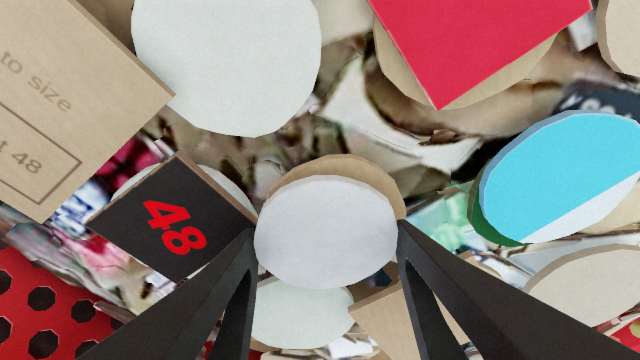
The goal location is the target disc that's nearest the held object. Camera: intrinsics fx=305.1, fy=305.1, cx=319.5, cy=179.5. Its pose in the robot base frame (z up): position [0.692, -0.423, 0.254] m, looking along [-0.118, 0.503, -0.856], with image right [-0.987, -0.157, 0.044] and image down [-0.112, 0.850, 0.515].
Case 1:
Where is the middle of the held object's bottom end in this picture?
(326, 236)
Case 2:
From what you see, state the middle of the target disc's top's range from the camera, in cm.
12.3 cm
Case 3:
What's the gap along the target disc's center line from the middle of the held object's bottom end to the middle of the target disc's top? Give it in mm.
6.3 mm
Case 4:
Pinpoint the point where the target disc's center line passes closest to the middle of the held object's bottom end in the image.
(334, 234)
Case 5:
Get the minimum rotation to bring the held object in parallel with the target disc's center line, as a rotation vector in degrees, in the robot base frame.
[0, 0, 0]
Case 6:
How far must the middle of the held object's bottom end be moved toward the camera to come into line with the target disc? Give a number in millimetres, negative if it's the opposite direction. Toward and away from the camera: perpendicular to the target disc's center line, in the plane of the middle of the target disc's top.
0.5
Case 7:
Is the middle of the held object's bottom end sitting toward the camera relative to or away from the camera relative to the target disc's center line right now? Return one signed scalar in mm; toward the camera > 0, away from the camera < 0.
-0.5
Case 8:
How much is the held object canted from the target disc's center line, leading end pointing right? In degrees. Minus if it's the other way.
0
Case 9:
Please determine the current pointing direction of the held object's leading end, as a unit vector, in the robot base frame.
[0.01, 0.00, -1.00]
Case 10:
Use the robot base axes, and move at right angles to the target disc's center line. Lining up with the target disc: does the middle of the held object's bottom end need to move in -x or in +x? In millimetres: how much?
-x, 3.1 mm
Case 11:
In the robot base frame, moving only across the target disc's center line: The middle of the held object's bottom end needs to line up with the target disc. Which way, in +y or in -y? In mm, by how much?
-y, 1.3 mm
